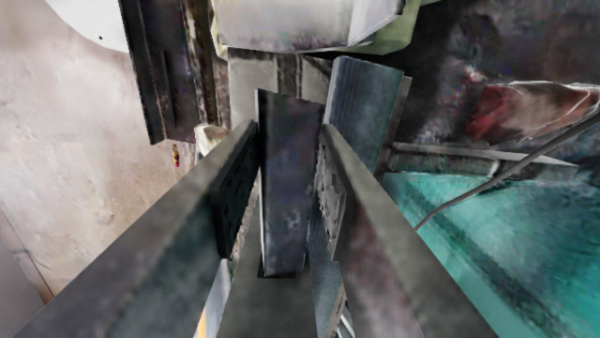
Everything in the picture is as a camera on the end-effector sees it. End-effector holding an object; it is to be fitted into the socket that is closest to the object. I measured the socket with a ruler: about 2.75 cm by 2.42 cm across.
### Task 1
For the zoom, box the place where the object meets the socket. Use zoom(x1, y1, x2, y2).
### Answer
zoom(180, 100, 410, 330)
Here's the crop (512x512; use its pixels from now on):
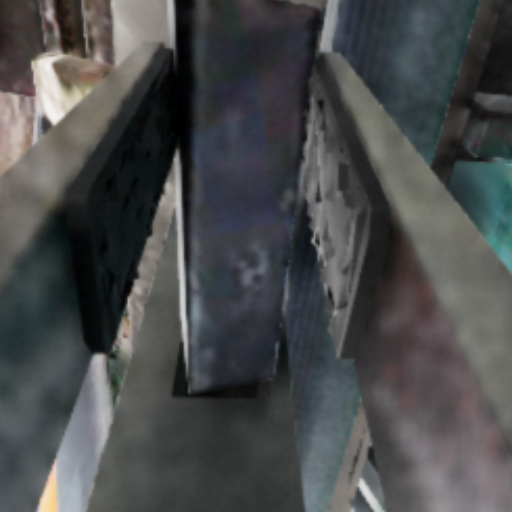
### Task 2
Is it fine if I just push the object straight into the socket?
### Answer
No. Roll the object 12° clockwise, as seen from its back end. Then guide it straight in.
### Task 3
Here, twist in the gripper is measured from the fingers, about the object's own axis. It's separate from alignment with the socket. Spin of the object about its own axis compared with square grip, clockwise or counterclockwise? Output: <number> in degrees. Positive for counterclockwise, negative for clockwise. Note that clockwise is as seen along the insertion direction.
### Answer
12
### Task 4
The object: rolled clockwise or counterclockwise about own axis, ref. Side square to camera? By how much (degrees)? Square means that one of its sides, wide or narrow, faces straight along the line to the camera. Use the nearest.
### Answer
counterclockwise, 11°
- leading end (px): (224, 347)
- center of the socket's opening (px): (223, 352)
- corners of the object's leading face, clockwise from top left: (180, 317), (252, 308), (274, 382), (188, 396)
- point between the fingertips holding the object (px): (240, 104)
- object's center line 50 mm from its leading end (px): (231, 181)
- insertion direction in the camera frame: [-0.07, 0.92, 0.39]
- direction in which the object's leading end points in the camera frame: [-0.07, 0.93, 0.37]
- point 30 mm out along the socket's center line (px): (227, 262)
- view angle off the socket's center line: 43°
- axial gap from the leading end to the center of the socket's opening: 1.9 mm
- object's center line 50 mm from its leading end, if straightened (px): (231, 183)
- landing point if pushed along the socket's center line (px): (224, 352)
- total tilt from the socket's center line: 1°
